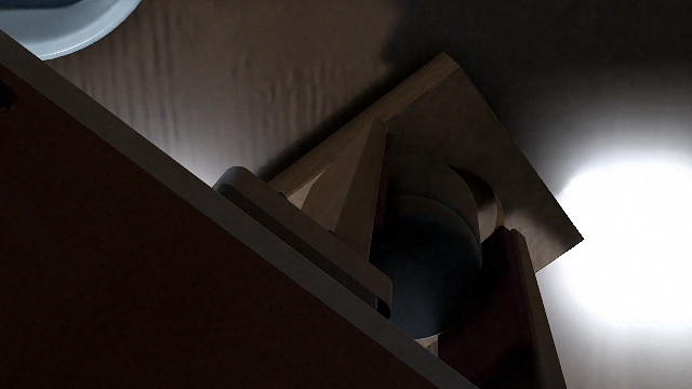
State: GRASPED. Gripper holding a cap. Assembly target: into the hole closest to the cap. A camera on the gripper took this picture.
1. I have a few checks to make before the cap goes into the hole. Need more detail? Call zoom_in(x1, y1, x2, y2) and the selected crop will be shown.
zoom_in(180, 10, 550, 380)
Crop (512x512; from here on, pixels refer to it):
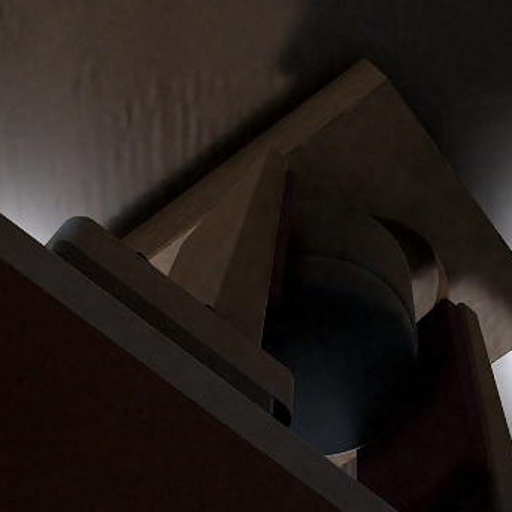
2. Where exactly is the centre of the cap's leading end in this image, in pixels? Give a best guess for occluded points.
[314, 288]
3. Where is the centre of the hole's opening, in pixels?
[359, 300]
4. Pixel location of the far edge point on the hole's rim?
[383, 380]
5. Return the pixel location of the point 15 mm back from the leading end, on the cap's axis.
[312, 333]
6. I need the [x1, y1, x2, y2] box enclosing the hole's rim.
[271, 214, 448, 383]
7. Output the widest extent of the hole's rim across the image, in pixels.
179
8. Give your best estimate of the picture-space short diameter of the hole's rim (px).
168
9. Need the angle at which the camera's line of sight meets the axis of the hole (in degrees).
19
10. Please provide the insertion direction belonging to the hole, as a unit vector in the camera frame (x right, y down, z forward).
[0.00, -0.27, 0.96]
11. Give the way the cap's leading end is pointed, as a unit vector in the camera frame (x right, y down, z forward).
[0.09, -0.42, 0.90]
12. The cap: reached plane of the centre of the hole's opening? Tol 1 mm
no
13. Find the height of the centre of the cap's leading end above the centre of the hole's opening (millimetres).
19
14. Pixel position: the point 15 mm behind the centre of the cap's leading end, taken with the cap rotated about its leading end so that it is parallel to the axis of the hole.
[322, 319]
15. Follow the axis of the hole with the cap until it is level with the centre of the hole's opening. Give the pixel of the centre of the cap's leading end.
[306, 256]
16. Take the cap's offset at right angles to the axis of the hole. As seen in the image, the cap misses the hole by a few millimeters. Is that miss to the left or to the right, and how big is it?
To the left, 7 mm
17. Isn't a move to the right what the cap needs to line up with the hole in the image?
Yes
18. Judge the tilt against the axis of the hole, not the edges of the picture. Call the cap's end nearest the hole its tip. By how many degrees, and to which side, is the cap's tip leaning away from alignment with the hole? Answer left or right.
8 degrees, right
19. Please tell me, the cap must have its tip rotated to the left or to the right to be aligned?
To the left.
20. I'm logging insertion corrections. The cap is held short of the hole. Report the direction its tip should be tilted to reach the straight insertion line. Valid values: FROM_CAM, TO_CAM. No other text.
FROM_CAM
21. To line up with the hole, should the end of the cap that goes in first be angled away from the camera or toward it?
away
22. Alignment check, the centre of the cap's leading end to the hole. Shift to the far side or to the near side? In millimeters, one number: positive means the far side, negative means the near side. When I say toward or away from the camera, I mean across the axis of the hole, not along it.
11
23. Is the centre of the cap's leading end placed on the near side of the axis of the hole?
yes
